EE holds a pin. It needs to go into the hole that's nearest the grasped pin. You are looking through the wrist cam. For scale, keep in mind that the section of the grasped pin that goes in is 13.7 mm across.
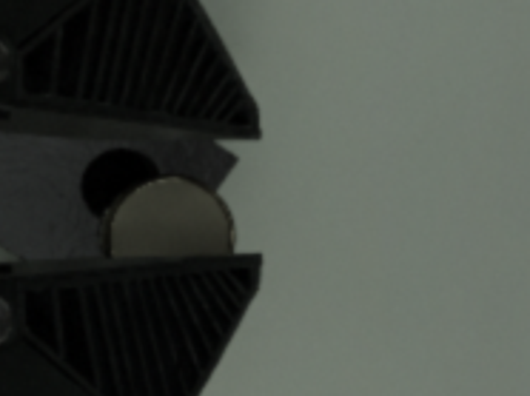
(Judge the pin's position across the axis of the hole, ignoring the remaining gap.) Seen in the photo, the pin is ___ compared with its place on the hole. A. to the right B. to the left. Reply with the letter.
A
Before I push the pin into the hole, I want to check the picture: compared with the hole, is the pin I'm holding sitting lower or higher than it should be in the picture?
lower
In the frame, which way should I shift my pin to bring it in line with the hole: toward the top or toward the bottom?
top
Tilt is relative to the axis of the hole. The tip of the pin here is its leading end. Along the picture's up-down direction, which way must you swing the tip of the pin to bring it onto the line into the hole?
Upward
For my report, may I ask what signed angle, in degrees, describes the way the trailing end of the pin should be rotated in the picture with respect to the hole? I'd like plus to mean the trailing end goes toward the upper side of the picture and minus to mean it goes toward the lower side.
-3°
